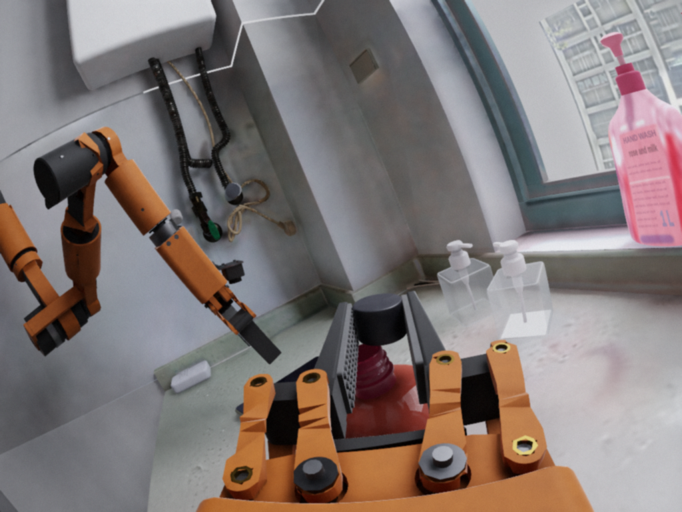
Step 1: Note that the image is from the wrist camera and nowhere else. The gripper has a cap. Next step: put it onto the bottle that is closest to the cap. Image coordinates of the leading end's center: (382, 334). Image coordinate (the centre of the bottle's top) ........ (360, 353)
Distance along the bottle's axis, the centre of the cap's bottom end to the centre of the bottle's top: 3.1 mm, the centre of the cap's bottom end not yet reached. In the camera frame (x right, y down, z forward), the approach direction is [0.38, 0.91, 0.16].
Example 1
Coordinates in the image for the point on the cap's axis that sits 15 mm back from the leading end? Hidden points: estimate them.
(378, 308)
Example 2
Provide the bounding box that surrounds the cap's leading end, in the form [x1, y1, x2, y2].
[358, 324, 407, 346]
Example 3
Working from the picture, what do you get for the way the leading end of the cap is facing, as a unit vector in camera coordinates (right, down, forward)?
[0.19, 0.97, 0.18]
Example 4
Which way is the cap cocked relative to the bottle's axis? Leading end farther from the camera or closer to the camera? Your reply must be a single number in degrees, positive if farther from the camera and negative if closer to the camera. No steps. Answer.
1
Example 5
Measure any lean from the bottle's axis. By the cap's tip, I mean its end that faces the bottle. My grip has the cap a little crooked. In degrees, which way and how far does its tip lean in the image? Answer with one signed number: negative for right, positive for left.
12°
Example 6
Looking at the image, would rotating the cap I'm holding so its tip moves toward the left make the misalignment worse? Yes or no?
Yes
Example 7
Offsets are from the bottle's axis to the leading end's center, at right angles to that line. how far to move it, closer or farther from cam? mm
closer, 4.3 mm
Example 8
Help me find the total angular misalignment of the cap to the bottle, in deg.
12 deg
